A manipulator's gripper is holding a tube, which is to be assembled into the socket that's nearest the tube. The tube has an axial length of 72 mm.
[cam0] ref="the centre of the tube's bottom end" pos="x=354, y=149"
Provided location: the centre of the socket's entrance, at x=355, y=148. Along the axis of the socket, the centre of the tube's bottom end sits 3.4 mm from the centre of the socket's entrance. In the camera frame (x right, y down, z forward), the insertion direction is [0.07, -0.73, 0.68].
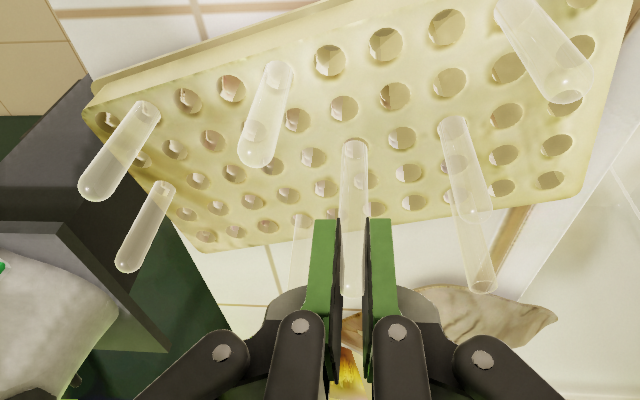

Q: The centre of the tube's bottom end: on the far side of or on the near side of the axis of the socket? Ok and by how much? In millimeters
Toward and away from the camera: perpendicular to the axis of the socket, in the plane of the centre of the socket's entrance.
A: 1.9 mm to the near side

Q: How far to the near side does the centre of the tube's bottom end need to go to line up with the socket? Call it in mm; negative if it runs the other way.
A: -1.9
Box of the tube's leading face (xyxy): [342, 139, 367, 159]
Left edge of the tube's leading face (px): x=341, y=149
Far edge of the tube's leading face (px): x=354, y=159
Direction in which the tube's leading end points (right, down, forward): [0.07, -0.74, 0.67]
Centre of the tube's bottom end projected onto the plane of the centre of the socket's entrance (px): x=354, y=144
